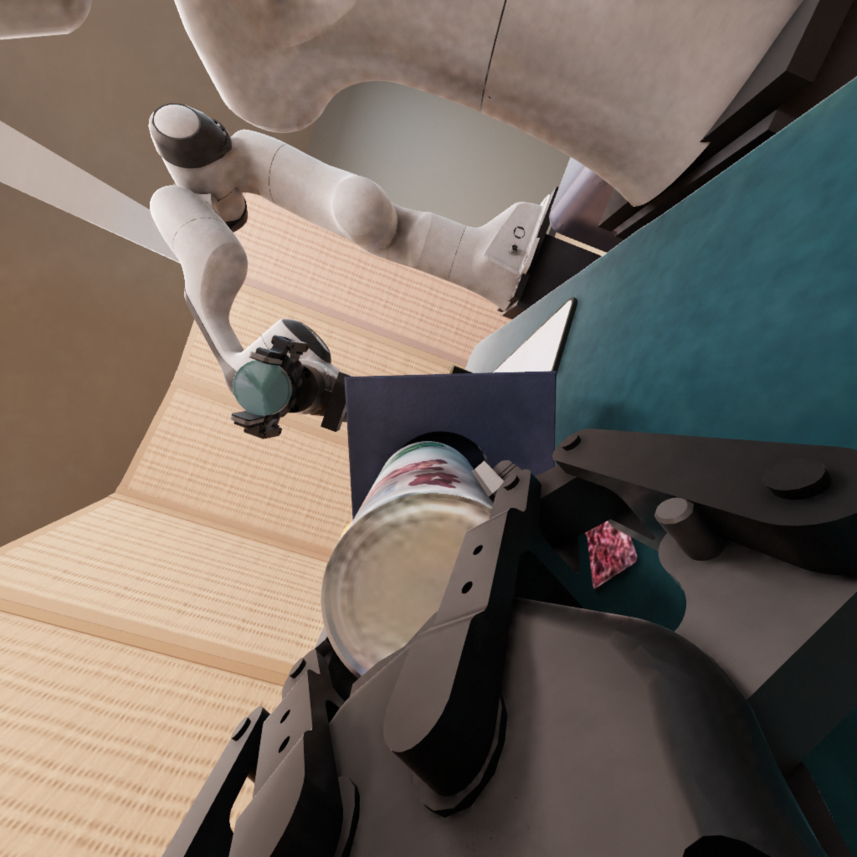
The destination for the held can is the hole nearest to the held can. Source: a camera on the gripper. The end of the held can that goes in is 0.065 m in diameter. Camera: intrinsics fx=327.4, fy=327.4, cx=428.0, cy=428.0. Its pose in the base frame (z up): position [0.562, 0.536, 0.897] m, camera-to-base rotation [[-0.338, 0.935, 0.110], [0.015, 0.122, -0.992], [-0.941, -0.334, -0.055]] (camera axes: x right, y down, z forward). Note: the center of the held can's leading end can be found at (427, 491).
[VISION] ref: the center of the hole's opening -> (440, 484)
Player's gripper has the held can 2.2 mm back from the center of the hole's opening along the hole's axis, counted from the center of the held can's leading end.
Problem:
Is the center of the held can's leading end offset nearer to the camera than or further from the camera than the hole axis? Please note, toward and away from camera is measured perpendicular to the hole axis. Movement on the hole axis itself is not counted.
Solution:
Further
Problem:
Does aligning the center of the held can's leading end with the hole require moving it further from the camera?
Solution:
No
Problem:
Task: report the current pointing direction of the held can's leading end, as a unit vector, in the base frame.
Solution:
[0.03, -1.00, -0.01]
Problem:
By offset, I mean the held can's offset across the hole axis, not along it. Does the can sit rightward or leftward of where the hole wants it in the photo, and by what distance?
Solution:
Leftward, 8.7 mm
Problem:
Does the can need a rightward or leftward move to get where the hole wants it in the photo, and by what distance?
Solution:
Rightward, 8.7 mm
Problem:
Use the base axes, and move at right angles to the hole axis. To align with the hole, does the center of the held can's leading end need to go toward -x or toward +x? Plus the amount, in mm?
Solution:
6.3 mm -x
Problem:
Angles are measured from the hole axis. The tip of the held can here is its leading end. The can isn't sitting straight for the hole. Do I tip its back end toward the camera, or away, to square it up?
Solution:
Away
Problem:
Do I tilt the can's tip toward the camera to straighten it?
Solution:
Yes.
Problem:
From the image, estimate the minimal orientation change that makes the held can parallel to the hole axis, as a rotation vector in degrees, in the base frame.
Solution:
[-1, 0, -2]
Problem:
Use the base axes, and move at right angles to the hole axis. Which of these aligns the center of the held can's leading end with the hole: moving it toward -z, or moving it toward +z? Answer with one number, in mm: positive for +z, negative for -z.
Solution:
-6.6
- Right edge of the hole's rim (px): (493, 479)
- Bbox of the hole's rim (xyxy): [386, 431, 493, 535]
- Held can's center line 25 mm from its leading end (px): (428, 503)
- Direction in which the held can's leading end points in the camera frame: [-0.01, -0.09, 1.00]
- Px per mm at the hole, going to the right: 1.5
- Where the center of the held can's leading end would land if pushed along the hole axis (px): (427, 490)
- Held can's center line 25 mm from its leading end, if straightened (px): (428, 505)
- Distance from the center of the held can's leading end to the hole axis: 9.1 mm
